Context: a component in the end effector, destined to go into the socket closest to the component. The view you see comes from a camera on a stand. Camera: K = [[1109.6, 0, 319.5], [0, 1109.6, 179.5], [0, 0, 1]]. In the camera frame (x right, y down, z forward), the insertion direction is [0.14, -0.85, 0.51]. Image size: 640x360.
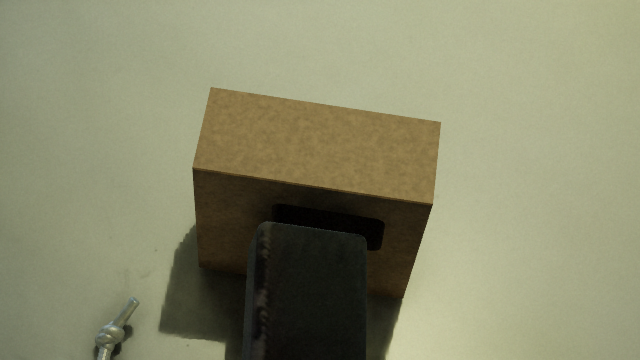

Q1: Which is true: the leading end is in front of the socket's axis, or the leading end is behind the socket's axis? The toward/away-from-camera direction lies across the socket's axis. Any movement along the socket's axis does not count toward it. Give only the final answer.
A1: In front
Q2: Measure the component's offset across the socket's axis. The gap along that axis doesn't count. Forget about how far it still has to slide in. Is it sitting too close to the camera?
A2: Yes
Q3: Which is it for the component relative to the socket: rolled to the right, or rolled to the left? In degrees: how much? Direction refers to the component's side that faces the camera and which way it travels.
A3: 11° right
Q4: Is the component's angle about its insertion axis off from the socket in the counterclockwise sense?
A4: No.
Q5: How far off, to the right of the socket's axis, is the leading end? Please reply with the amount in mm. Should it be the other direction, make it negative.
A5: -8.3
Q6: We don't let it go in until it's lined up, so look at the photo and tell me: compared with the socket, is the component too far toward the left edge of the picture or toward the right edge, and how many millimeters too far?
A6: Toward the left edge, 8.3 mm
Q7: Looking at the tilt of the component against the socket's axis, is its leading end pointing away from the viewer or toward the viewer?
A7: Toward
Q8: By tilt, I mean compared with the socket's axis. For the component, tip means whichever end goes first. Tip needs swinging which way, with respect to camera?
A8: Away from the camera.
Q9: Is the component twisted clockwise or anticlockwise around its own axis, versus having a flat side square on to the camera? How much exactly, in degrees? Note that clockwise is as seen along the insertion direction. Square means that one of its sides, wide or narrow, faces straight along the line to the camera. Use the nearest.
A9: 13° clockwise
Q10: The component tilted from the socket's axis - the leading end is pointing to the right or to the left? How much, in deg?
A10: 7° left
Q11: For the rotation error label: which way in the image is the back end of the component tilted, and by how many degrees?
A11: Right, 7°
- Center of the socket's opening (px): [327, 227]
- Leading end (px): [307, 237]
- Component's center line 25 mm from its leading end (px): [305, 290]
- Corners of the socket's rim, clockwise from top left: [272, 202], [387, 219], [379, 252], [270, 235]
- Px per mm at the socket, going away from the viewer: 1.1
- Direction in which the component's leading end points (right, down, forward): [0.02, -0.90, 0.44]
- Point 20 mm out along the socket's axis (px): [321, 267]
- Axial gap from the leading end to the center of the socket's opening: 7.6 mm
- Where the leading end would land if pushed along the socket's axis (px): [309, 222]
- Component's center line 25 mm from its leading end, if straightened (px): [298, 288]
